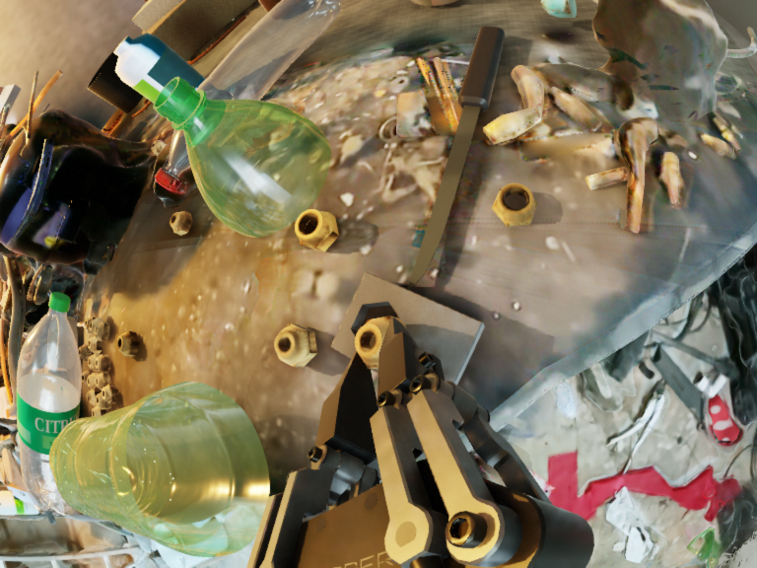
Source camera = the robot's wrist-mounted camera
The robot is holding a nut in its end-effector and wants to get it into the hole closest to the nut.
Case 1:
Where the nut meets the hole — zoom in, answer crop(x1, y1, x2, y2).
crop(300, 260, 460, 420)
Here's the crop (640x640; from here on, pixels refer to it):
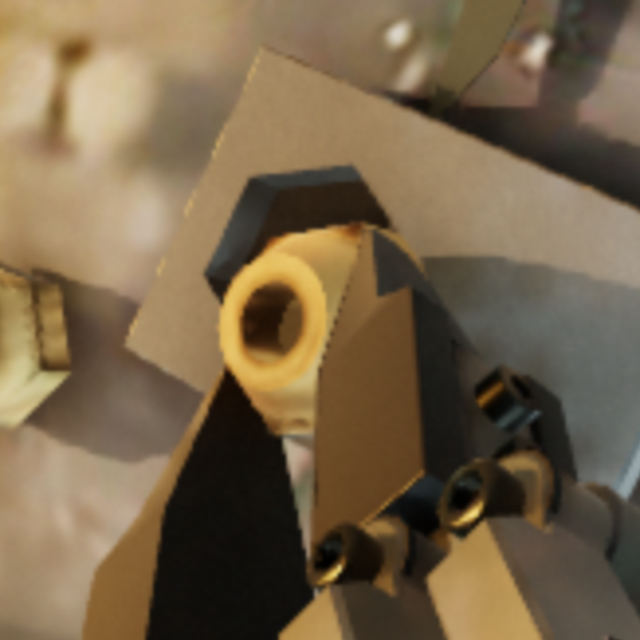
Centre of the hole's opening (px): [306, 266]
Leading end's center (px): [363, 340]
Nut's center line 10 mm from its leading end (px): [315, 330]
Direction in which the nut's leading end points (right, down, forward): [0.60, 0.26, 0.76]
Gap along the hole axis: 4.2 mm
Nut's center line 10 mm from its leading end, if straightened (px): [337, 337]
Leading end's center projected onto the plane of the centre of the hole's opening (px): [373, 341]
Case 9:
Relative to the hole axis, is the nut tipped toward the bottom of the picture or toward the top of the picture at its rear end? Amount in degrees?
1° up
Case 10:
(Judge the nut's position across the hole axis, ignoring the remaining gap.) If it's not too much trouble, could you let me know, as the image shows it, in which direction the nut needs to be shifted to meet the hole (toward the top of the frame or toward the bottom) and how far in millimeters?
Toward the top of the frame, 7.8 mm
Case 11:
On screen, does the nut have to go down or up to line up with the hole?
Up
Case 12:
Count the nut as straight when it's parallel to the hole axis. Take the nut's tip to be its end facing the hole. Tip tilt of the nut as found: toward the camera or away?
As found, the tip is tilted 18° toward the camera.
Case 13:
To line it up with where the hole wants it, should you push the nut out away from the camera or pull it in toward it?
Push out
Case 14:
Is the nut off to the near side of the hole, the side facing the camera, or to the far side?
near
